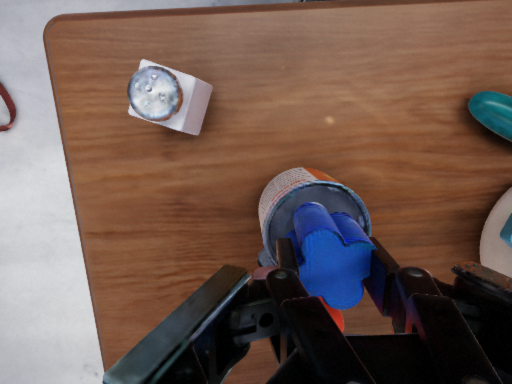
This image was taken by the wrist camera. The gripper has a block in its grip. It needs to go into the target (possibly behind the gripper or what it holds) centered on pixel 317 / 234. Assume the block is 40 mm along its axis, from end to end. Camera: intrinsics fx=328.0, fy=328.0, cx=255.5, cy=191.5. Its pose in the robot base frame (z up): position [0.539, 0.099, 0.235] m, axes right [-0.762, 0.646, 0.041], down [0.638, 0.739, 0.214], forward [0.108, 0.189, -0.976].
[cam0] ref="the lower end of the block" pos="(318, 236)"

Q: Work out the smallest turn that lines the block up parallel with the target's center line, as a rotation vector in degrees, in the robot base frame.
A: [0, -5, 0]
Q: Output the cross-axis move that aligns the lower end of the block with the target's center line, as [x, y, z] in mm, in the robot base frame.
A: [0.2, 0.3, 0.0]
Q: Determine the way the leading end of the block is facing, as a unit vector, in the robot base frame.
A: [-0.08, 0.00, -1.00]
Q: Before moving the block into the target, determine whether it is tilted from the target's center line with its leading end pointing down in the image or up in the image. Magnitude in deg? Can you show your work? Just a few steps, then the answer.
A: Leading end at (318, 236)
30 mm back along its center line: (329, 260)
If it were straight, that would be at (333, 257)
The difference has a component of 3.3 px down in the image
At about 1.92 px/mm, that's 3.3 / 1.92 = 1.7 mm
Its tail end leans asin(1.7 / 30) = 3° that way, so its leading end points up in the image
Answer: Up, 3°
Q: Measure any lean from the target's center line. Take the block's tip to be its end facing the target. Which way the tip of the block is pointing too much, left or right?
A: It points too much to the right.
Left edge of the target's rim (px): (268, 234)
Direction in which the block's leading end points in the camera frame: [0.02, -0.27, 0.96]
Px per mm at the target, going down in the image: 1.6
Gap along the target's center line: 4.1 mm
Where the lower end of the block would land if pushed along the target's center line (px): (317, 233)
